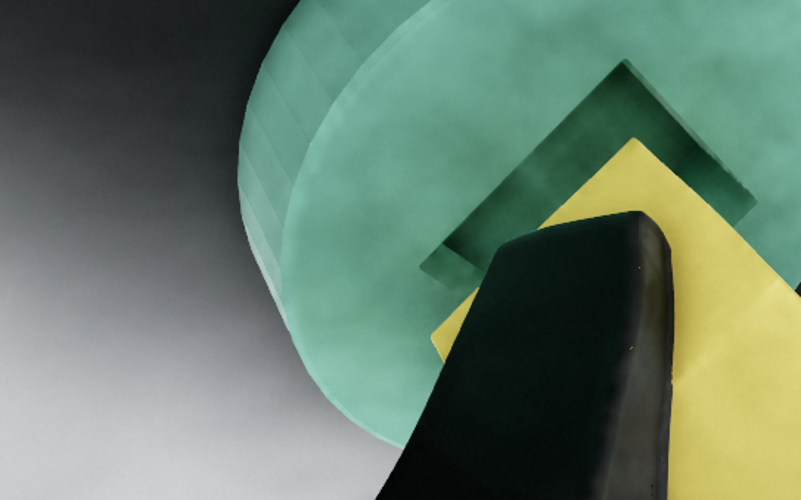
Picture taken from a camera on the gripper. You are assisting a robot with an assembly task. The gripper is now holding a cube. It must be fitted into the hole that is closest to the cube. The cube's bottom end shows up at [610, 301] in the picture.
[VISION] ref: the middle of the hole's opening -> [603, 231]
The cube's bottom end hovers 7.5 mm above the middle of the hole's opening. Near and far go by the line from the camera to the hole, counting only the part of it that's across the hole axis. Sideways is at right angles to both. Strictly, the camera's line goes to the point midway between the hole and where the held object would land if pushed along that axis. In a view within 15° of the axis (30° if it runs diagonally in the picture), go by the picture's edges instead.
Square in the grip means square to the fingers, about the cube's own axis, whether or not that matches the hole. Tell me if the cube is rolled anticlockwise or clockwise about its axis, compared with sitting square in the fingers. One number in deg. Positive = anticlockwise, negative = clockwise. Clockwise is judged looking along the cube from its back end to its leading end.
-4
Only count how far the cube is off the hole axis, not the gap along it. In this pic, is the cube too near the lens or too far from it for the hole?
Too far
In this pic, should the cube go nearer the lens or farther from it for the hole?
Nearer
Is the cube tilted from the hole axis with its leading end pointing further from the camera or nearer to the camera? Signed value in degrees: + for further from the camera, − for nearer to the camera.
3
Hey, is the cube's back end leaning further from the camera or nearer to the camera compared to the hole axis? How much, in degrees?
nearer, 3°
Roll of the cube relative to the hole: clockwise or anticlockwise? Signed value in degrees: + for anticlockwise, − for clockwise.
-1
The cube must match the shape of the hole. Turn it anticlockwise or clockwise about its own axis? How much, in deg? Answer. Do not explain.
anticlockwise, 1°
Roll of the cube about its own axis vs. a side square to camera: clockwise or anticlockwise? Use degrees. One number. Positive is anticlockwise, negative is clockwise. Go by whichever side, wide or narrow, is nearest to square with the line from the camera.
8
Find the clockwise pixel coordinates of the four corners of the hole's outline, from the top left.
[624, 55], [760, 200], [586, 376], [416, 267]
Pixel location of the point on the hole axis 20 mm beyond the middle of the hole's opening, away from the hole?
[676, 317]
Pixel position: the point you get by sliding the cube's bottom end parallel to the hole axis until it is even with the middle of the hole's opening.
[585, 270]
